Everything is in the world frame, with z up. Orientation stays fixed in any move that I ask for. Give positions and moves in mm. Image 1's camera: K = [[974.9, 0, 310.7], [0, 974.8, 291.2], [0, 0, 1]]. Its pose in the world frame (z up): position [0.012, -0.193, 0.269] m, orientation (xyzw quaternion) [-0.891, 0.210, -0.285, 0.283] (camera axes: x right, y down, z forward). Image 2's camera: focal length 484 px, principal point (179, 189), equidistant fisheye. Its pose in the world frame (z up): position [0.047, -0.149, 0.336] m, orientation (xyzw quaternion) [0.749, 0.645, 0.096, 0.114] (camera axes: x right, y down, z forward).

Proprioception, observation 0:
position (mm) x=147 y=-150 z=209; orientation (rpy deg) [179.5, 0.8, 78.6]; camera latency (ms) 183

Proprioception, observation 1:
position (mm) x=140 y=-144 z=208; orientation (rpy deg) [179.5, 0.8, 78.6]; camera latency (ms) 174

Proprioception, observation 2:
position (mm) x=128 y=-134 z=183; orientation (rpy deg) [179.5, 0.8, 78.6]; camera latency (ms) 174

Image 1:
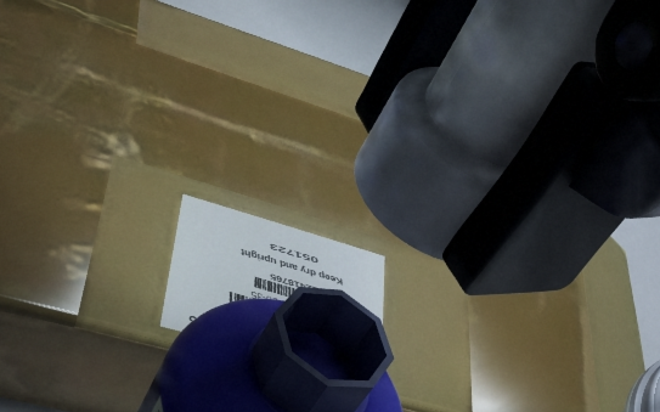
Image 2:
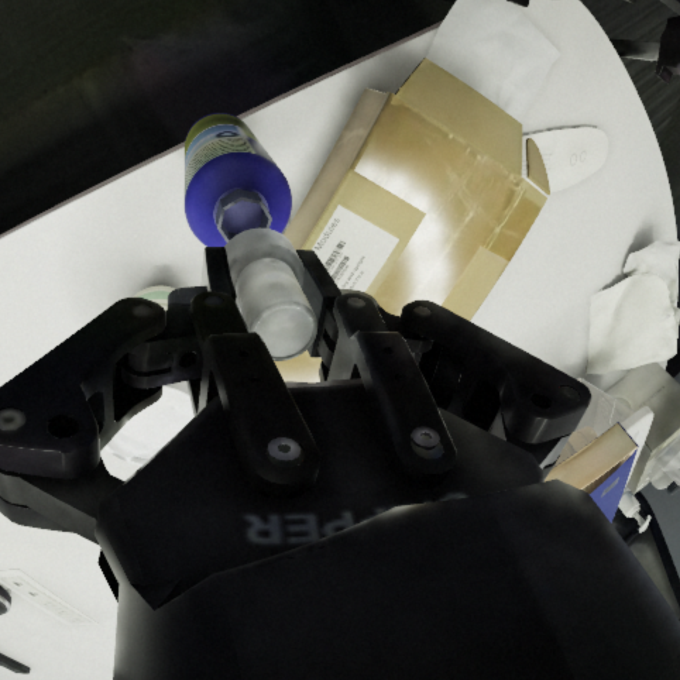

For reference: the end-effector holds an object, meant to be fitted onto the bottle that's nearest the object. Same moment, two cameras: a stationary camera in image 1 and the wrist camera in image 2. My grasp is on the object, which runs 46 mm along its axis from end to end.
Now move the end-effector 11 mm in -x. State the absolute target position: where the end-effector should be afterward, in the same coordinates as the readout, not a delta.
x=117 y=-134 z=183

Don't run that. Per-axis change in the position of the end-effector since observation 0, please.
x=-19 y=16 z=-26

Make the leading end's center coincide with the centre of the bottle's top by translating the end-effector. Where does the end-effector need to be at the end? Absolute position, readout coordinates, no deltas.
x=125 y=-134 z=148
